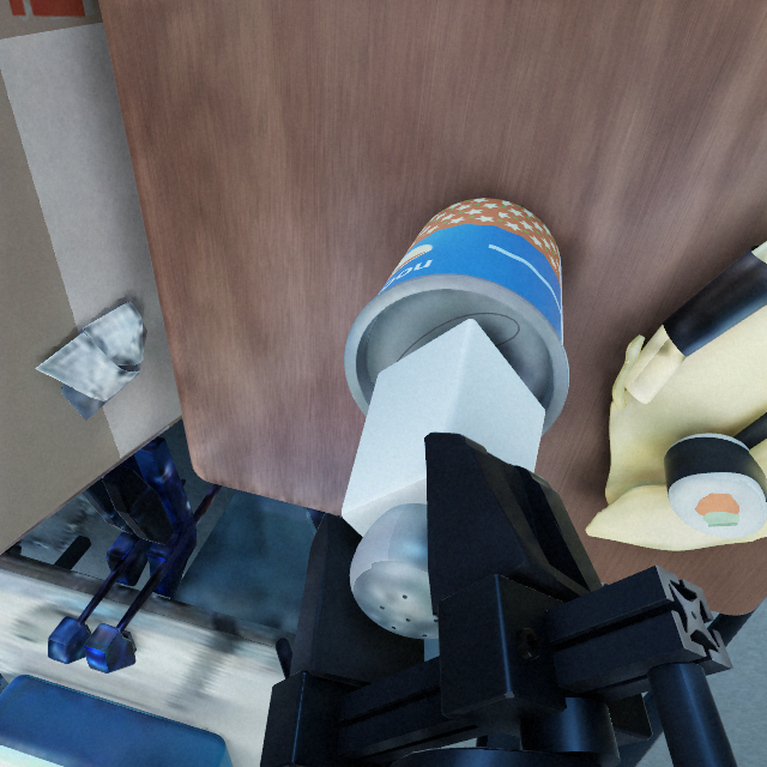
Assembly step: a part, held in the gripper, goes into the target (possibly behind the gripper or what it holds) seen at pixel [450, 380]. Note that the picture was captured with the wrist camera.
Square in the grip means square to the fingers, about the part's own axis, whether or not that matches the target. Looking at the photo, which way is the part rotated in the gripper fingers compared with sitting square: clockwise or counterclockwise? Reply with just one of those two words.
clockwise
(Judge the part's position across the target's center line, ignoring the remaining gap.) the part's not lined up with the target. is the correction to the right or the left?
to the left
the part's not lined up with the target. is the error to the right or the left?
to the right
